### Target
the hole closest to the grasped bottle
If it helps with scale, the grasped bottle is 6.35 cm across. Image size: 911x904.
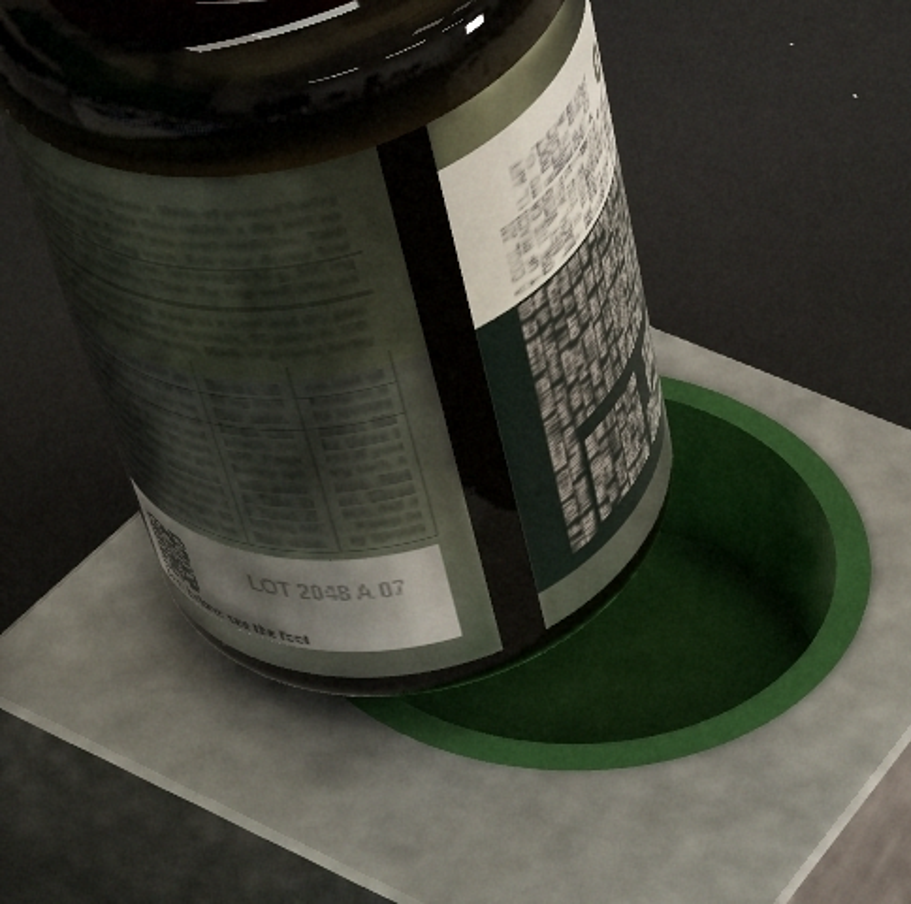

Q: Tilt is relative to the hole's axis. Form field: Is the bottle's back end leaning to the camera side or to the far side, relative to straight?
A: The back end leans 3° to the camera side.
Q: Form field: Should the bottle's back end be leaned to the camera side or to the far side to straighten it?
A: The back end should be leaned 3° to the far side.
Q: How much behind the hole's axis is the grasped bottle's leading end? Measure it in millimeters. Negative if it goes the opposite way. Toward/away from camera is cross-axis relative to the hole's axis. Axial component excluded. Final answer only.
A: 1.2
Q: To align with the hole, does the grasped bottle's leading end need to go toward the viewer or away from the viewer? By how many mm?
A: toward, 1.2 mm
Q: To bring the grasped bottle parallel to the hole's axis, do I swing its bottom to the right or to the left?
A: left
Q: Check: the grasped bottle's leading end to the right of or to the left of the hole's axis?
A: left
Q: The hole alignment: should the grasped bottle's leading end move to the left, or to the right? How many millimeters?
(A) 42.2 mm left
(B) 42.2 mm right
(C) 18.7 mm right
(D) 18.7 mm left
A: C
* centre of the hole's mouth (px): (573, 554)
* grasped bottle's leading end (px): (421, 517)
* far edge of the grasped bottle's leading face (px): (421, 352)
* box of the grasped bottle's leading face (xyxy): [178, 349, 664, 704]
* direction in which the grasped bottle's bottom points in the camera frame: [0.12, 0.71, 0.69]
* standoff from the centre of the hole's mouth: 5.3 mm
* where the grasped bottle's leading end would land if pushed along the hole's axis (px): (422, 549)
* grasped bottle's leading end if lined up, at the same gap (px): (574, 522)
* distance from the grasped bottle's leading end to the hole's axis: 18.7 mm
